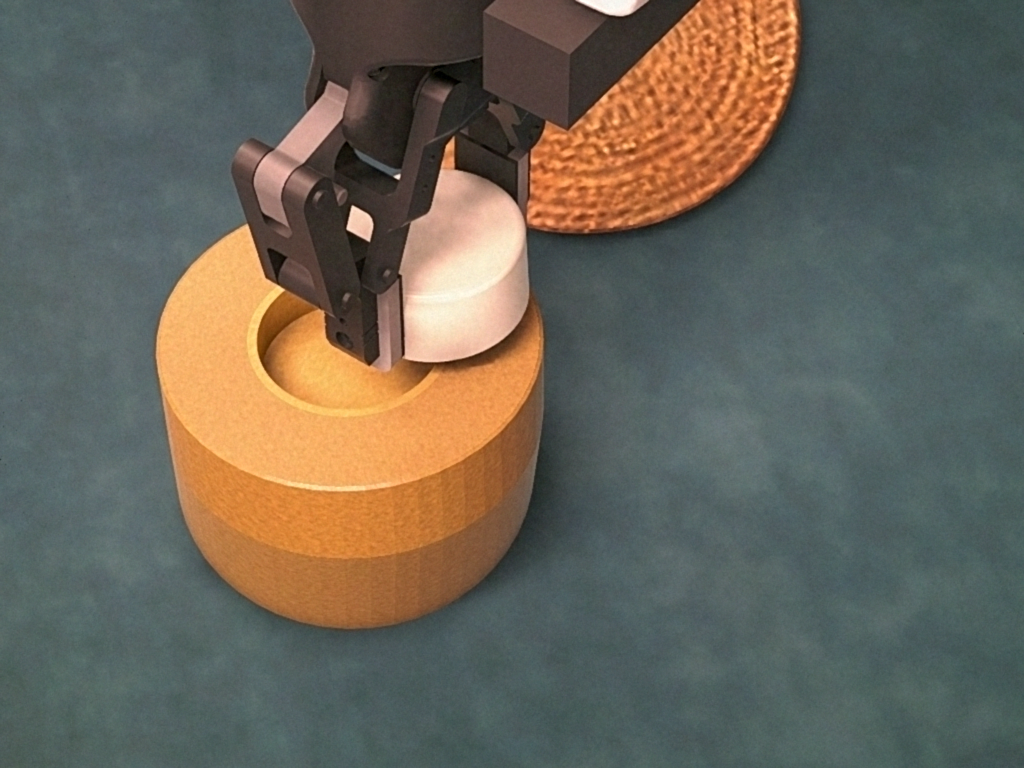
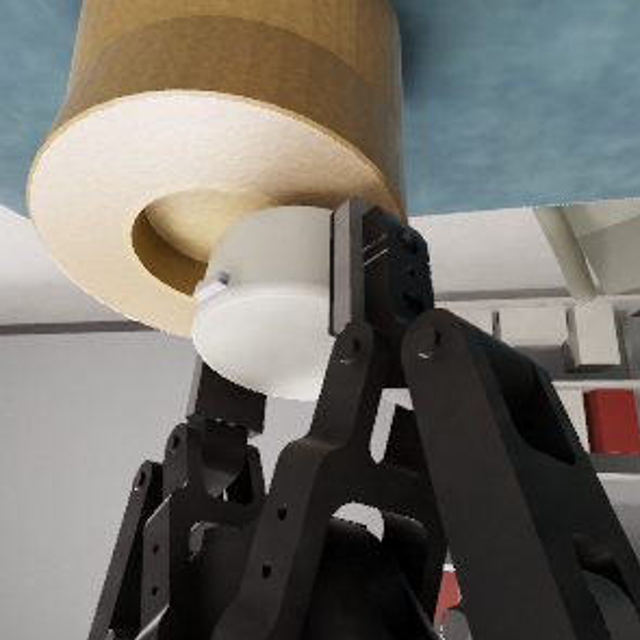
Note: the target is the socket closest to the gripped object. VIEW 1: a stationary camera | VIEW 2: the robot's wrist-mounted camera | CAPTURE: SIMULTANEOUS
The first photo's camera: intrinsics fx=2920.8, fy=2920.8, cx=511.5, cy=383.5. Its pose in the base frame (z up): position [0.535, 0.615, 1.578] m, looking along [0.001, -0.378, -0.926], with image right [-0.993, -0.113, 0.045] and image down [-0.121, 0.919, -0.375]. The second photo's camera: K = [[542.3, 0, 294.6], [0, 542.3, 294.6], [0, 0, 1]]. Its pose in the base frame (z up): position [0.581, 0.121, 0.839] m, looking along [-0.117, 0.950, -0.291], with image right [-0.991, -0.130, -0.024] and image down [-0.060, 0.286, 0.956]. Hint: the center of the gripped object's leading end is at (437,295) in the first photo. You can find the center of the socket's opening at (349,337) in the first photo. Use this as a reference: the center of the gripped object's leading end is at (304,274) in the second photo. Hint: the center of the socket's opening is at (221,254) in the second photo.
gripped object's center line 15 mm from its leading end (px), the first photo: (434,259)
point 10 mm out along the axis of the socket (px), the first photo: (348,314)
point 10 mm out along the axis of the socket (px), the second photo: (216,280)
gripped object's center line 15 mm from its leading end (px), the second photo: (299,317)
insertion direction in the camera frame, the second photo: [0.07, -0.82, 0.57]
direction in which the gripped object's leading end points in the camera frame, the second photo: [0.10, -0.79, 0.60]
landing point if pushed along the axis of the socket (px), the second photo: (306,246)
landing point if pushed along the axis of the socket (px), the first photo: (438,318)

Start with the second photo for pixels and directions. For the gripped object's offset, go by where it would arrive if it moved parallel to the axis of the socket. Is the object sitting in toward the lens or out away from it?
in

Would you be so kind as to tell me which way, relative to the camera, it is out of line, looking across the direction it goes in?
Toward the camera

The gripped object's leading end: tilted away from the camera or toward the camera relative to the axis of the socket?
away

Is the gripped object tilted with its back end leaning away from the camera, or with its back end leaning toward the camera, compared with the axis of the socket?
toward

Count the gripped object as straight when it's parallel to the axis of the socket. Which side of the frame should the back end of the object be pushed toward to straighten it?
Right

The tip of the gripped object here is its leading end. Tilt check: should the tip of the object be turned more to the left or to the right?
left

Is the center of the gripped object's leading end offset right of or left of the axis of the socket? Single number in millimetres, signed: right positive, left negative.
25.3

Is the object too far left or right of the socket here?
right

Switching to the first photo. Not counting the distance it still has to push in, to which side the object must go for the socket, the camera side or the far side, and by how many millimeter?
To the camera side, 5.2 mm.

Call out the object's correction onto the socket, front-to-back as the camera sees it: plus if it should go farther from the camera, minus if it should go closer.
-5.2 mm
